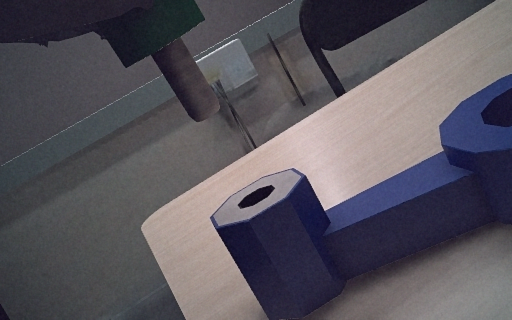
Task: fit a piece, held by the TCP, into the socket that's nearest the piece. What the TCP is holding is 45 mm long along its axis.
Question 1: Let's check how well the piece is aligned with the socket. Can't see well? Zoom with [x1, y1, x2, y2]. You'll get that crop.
[70, 20, 320, 270]
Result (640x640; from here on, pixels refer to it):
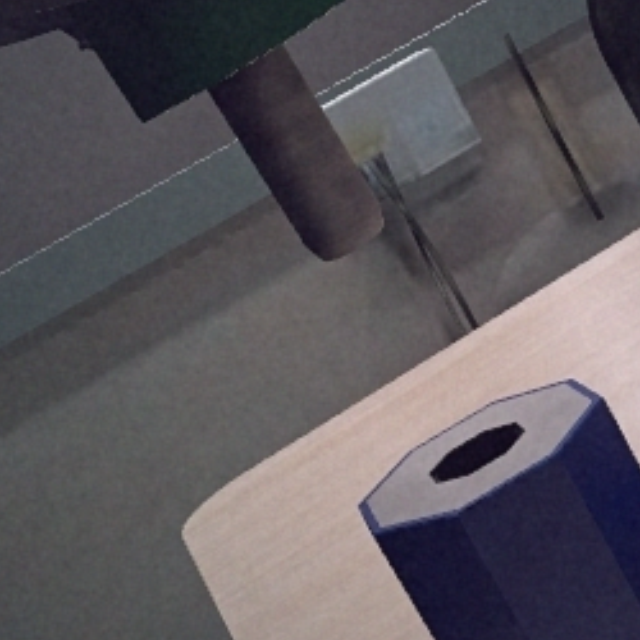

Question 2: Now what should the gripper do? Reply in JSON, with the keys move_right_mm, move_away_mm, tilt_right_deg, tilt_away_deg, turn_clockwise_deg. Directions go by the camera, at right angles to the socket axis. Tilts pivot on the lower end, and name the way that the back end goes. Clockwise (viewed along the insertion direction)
{"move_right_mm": 0.6, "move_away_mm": -3.4, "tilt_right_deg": 2, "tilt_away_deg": 4, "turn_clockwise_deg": 0}

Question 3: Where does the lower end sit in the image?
(353, 243)

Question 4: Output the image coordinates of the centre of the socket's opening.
(476, 452)

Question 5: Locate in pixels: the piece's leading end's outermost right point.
(387, 223)

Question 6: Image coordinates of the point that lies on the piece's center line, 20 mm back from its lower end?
(274, 114)

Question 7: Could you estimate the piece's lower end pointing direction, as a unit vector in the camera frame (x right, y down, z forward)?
[0.49, 0.81, 0.31]

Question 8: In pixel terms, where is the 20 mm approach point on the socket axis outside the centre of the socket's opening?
(406, 328)

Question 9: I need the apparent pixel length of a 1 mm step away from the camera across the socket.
2.2

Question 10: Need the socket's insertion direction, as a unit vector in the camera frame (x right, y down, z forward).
[0.47, 0.85, 0.24]

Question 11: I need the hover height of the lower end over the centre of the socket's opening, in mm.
33.1

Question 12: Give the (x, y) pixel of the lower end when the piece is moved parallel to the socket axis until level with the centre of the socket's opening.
(469, 448)

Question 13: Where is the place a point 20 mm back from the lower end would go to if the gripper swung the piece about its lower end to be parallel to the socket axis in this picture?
(279, 110)
